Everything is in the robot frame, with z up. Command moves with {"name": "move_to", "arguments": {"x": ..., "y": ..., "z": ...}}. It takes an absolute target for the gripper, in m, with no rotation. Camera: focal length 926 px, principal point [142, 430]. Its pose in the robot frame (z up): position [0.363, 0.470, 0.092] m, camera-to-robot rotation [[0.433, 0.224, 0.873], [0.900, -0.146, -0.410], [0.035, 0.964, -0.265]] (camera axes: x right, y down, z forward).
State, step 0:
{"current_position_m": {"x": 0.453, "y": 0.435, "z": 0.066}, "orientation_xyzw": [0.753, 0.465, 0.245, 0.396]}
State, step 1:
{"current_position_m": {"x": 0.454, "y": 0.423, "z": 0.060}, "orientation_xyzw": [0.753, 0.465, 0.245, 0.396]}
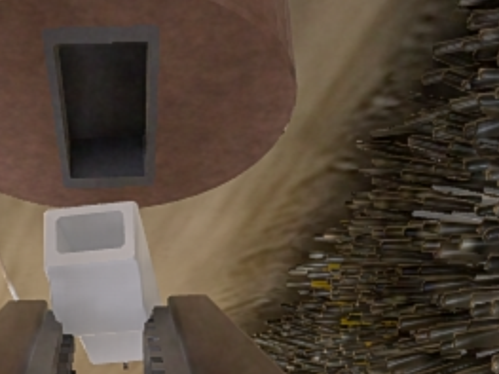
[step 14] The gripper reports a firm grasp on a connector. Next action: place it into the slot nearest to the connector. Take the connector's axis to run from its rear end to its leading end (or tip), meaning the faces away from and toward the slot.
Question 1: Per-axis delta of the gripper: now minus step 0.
{"x": 0.001, "y": -0.012, "z": -0.006}
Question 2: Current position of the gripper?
{"x": 0.454, "y": 0.423, "z": 0.060}
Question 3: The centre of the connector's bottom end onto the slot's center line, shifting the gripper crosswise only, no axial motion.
{"name": "move_to", "arguments": {"x": 0.454, "y": 0.423, "z": 0.060}}
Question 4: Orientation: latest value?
[0.753, 0.465, 0.245, 0.396]
